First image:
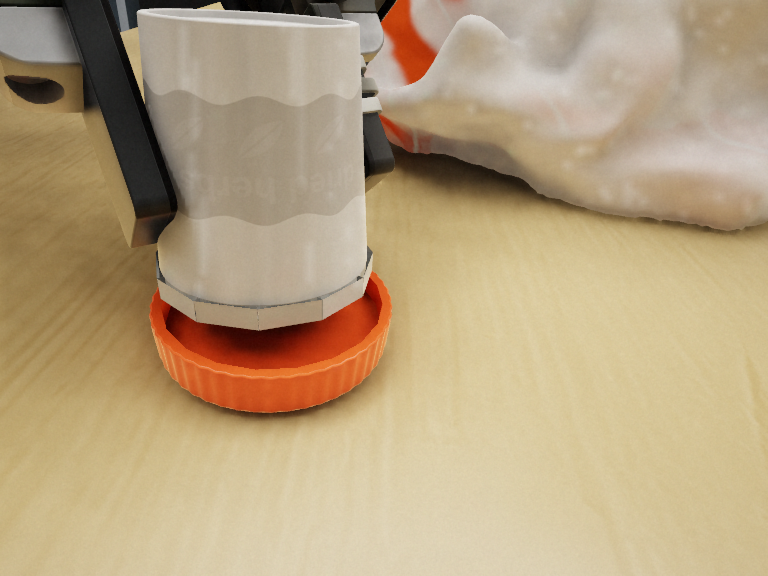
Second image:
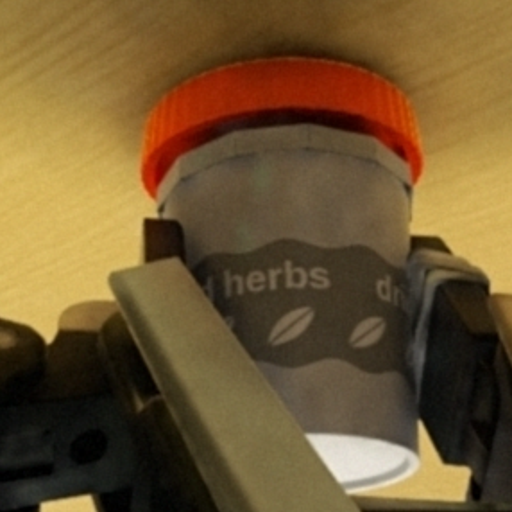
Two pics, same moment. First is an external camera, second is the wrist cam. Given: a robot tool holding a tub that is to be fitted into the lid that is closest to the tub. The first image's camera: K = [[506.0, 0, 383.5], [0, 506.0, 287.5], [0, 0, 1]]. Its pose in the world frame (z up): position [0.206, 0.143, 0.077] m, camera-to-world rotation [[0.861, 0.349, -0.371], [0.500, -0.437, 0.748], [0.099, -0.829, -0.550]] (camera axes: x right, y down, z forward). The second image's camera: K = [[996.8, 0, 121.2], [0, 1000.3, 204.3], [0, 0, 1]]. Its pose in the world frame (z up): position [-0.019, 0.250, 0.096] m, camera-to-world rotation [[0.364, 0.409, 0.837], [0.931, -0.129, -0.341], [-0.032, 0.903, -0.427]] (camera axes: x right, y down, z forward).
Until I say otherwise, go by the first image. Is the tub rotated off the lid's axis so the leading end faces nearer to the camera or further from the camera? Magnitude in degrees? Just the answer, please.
4° nearer
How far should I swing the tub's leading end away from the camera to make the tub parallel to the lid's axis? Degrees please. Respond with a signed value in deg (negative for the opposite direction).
4
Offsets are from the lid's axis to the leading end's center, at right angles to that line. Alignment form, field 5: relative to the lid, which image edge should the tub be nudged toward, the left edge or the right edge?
Right edge
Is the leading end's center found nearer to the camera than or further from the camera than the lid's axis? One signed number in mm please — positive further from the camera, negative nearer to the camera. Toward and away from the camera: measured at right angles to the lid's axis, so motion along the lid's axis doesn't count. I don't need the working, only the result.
2.9
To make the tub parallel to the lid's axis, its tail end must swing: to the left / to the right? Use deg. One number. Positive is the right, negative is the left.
1
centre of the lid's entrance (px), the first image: [276, 296]
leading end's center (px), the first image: [268, 270]
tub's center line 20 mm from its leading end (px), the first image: [263, 182]
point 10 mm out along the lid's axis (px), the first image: [275, 257]
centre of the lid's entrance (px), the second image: [279, 178]
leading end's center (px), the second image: [282, 194]
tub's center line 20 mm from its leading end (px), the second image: [289, 296]
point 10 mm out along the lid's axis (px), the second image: [281, 227]
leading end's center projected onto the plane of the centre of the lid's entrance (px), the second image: [281, 170]
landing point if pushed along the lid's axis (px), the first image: [269, 289]
